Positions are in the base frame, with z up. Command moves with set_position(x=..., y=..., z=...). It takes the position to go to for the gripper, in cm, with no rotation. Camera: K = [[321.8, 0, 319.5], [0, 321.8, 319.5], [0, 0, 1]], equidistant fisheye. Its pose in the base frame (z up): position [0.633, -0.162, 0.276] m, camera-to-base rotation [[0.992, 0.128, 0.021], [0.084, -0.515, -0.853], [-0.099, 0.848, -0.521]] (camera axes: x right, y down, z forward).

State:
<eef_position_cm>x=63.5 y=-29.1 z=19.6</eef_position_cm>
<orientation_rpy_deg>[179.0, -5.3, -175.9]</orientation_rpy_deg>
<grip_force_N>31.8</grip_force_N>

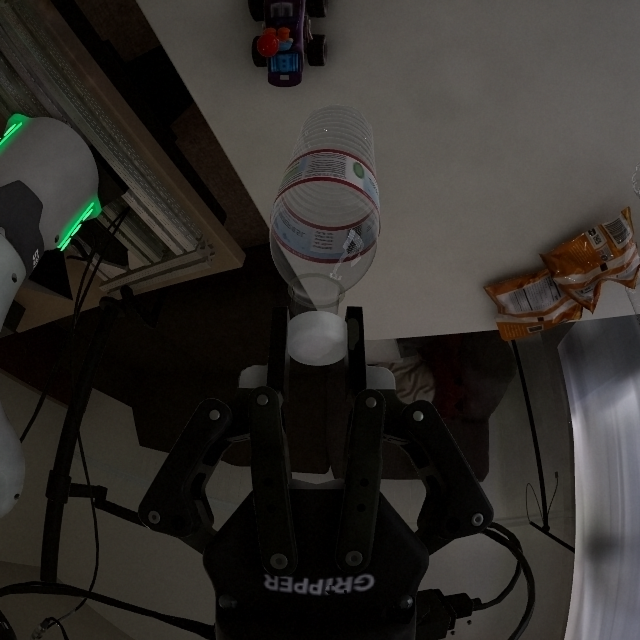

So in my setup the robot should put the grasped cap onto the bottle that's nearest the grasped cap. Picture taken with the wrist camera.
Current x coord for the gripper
63.5
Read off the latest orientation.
[179.0, -5.3, -175.9]
